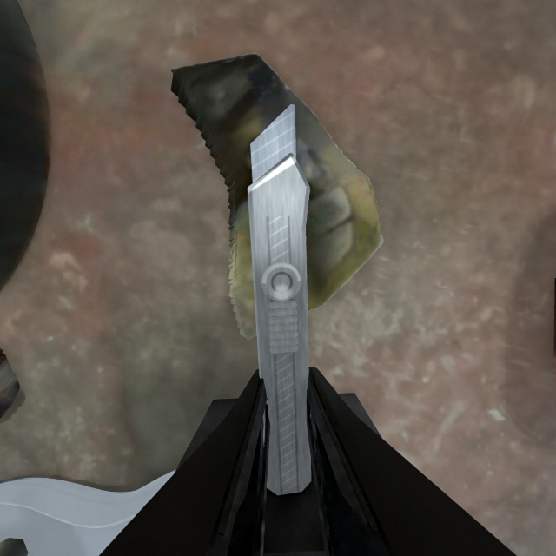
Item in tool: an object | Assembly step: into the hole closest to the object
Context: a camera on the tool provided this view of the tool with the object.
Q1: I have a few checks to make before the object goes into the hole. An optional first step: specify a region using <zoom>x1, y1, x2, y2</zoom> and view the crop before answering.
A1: <zoom>170, 280, 410, 520</zoom>
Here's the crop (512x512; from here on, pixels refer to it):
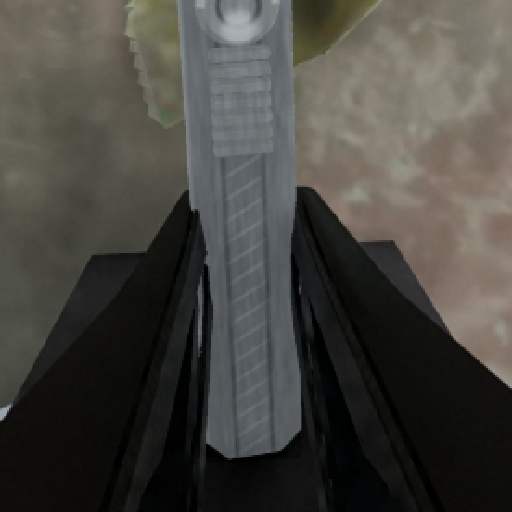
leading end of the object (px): (253, 441)
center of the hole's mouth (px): (240, 438)
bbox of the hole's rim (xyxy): [189, 420, 291, 459]
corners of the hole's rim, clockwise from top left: (193, 424), (287, 420), (291, 455), (189, 459)
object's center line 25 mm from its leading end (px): (249, 344)
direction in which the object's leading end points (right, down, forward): [0.04, 0.99, 0.15]
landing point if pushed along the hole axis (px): (253, 443)
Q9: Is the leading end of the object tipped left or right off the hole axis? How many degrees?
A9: 1 degree left
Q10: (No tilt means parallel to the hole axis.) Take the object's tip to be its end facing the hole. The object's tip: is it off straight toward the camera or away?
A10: Away, by 7°.
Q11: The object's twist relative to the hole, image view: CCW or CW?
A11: CCW
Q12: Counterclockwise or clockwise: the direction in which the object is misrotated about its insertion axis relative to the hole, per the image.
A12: counterclockwise
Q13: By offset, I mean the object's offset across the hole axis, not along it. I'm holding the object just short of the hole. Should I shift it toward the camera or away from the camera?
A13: I should shift it away from the camera.
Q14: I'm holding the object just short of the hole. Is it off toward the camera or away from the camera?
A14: It's off toward the camera.
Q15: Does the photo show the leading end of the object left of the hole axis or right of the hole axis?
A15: right
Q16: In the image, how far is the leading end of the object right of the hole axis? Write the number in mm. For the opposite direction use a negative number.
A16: +2.9
